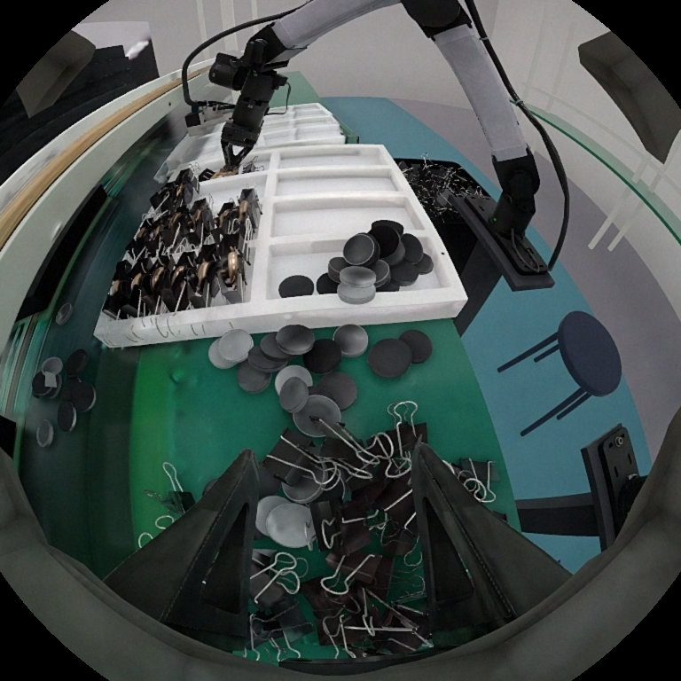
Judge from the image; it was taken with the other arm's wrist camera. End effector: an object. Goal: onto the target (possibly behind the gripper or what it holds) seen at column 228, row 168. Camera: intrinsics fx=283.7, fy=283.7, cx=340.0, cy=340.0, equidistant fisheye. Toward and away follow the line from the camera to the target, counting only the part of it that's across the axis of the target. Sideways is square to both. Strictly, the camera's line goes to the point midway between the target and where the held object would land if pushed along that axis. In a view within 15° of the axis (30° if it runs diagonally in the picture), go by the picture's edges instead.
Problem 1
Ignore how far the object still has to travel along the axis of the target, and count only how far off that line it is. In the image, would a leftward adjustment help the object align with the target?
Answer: Yes
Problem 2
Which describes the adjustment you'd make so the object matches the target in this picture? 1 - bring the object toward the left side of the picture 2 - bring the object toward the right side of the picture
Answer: 1
